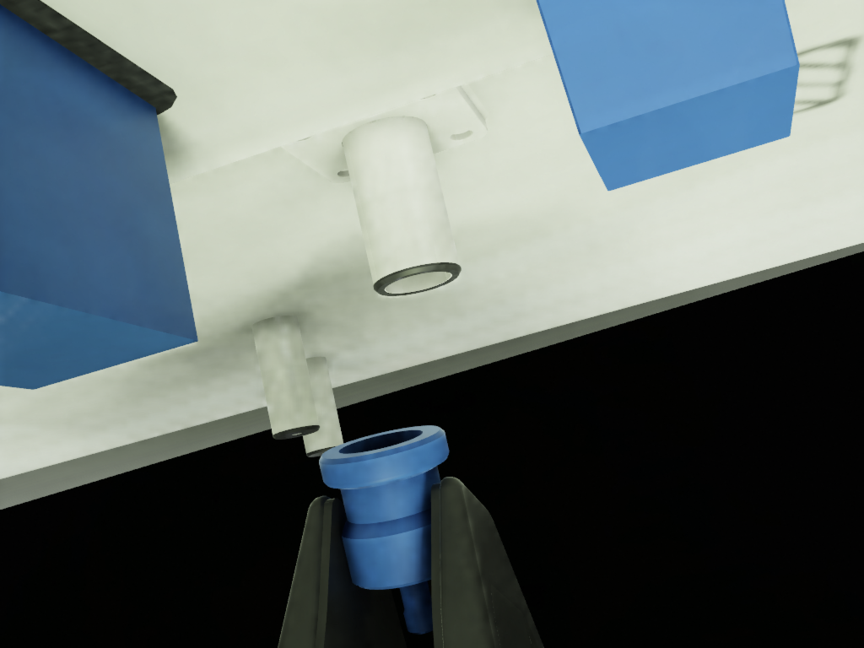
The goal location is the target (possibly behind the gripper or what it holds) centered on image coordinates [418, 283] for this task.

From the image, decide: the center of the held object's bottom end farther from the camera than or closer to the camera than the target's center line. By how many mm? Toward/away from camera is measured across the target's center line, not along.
23.6 mm farther
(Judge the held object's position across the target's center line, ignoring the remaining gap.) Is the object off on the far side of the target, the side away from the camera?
Yes
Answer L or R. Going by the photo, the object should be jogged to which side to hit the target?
R
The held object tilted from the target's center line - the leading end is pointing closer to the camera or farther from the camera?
Closer
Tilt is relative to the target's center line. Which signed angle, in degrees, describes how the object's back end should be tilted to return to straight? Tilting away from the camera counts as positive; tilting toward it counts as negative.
-15°
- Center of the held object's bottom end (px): (380, 441)
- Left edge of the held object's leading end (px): (317, 456)
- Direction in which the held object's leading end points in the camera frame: [-0.22, -0.97, -0.06]
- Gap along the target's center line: 11.3 mm
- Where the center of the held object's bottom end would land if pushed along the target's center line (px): (360, 345)
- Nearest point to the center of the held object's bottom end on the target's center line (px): (445, 400)
